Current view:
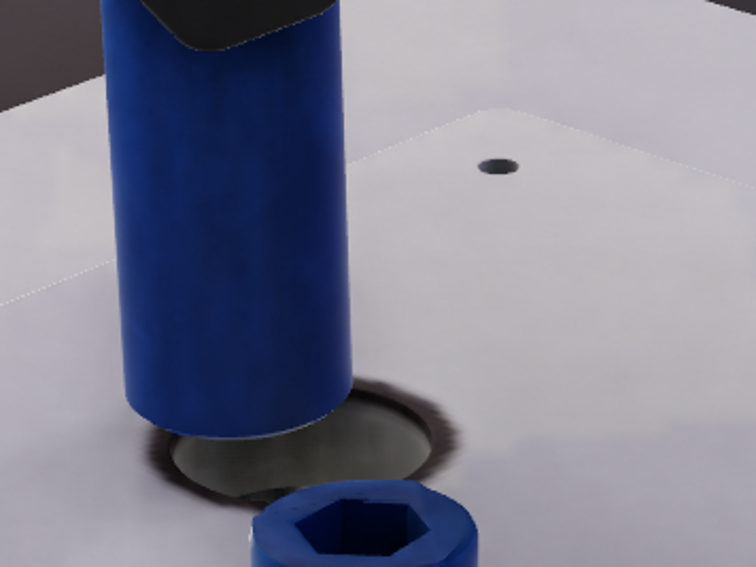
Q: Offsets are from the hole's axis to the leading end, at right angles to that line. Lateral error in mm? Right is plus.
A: -4.2 mm

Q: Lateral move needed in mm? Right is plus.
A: 4.2 mm

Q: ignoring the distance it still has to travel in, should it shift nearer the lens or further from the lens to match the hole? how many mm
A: nearer the lens, 1.1 mm

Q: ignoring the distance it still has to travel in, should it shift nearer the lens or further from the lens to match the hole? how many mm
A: nearer the lens, 1.1 mm
